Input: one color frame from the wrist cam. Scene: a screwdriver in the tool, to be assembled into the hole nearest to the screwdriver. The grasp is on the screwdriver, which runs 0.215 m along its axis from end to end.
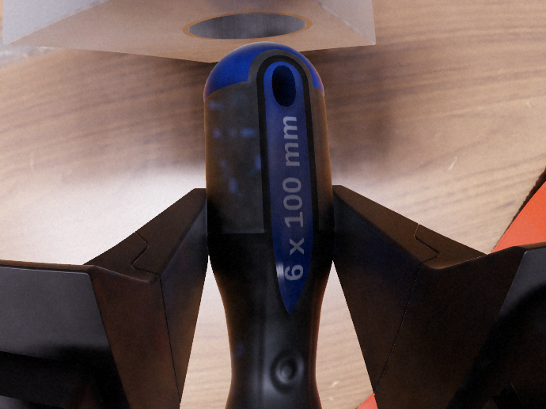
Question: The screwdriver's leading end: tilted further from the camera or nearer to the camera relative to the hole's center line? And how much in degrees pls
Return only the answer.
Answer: 18° further
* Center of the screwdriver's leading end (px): (260, 51)
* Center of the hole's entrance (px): (247, 28)
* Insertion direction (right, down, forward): [-0.06, -0.99, -0.13]
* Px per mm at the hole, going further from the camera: 0.7
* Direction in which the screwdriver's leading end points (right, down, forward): [-0.02, -0.98, 0.18]
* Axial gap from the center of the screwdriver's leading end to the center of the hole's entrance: 7.3 mm
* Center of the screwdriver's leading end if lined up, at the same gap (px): (249, 52)
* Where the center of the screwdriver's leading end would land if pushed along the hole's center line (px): (259, 27)
